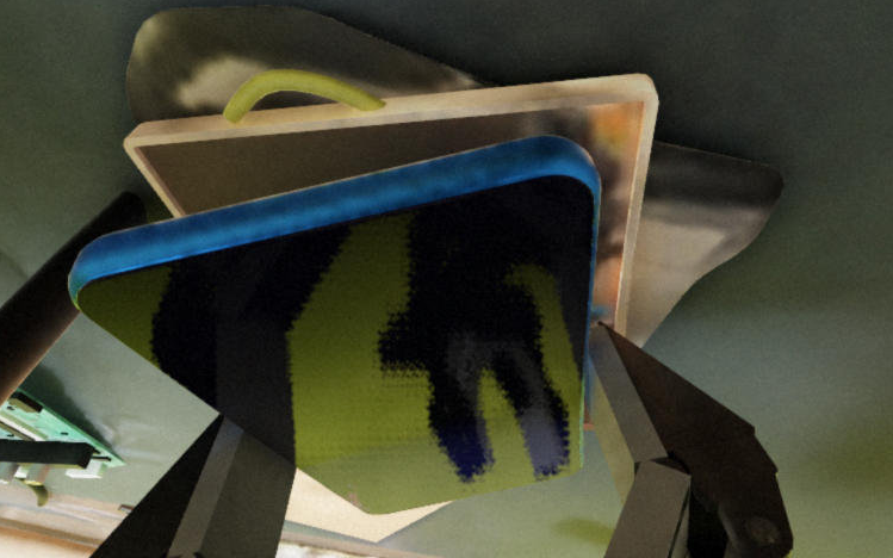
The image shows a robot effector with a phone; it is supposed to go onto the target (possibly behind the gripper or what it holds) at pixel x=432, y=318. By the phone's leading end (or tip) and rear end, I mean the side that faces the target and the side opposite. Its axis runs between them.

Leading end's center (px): (426, 388)
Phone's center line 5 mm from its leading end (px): (428, 407)
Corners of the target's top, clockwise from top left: (133, 142), (644, 96), (613, 424), (334, 422)
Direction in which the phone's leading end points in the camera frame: [-0.15, -0.76, 0.64]
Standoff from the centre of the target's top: 22.4 mm
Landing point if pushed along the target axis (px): (438, 318)

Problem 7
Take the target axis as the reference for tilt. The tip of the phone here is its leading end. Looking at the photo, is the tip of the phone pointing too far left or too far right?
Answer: It's pointing too far left.

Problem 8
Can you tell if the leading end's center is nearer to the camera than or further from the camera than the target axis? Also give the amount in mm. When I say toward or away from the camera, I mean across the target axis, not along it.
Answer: Nearer, 0.6 mm

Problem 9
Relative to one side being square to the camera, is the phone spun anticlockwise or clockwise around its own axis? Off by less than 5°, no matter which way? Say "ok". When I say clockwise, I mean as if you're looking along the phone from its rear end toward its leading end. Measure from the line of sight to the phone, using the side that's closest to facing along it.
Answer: Anticlockwise

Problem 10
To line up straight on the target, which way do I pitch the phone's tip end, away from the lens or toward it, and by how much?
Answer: Away from the lens, 2°

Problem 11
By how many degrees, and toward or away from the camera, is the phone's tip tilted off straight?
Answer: 2 degrees, toward the camera.
